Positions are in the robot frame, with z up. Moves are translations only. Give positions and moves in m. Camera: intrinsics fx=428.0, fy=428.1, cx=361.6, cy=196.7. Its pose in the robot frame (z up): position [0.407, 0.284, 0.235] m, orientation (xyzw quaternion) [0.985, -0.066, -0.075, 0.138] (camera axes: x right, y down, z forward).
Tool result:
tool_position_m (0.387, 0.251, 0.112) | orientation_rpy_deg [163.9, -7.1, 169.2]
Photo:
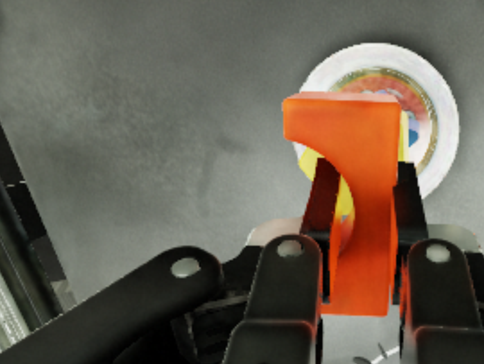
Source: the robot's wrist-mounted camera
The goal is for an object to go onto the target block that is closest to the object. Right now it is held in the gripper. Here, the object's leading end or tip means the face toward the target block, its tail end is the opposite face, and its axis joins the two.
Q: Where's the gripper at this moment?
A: (0.387, 0.251, 0.112)

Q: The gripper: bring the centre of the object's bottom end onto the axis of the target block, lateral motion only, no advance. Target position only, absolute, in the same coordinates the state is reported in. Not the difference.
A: (0.389, 0.256, 0.112)

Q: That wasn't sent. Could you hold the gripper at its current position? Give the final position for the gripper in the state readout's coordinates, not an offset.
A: (0.387, 0.251, 0.112)
